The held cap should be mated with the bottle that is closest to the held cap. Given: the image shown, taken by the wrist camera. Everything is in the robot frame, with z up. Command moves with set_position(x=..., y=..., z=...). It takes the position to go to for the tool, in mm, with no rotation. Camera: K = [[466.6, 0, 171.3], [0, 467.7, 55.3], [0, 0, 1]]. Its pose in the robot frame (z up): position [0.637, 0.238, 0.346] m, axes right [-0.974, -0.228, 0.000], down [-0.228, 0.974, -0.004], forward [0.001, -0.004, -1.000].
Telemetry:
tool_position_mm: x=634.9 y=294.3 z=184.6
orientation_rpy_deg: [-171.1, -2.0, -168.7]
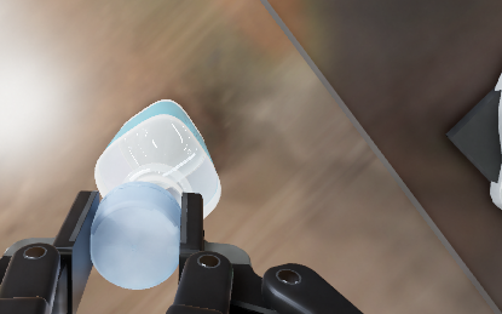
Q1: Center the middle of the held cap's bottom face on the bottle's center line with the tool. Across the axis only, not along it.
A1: set_position(x=629.9, y=296.4, z=184.6)
